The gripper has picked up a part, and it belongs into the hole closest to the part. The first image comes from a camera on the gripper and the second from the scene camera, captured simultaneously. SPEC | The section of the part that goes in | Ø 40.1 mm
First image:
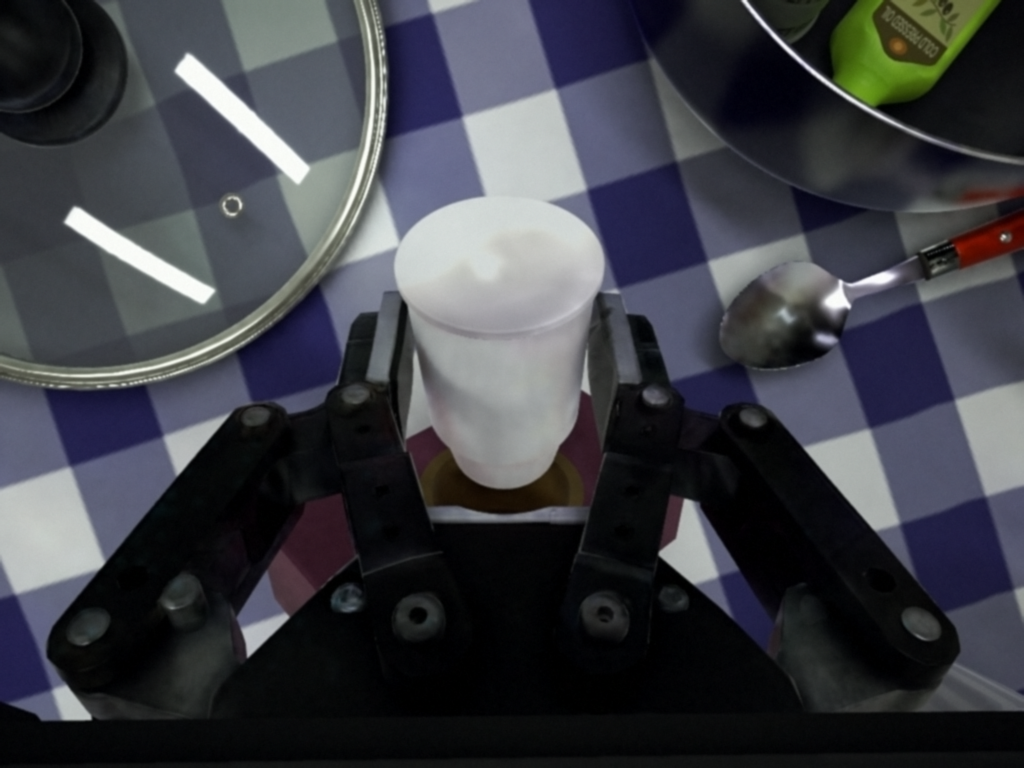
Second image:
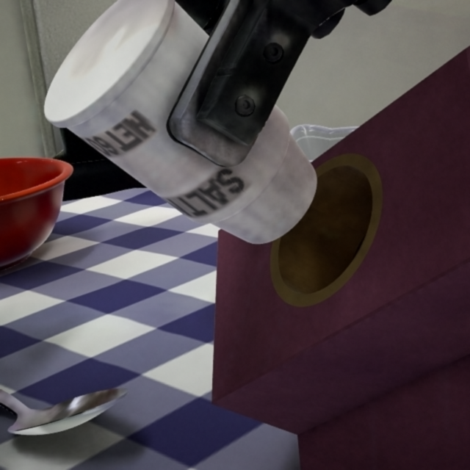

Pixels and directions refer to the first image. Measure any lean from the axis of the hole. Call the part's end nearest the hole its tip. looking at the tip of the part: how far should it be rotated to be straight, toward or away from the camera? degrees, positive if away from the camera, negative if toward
-12°

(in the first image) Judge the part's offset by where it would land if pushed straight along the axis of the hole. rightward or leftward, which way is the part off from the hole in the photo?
rightward

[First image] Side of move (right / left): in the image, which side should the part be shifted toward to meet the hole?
Left

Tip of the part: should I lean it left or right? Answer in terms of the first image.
Left.
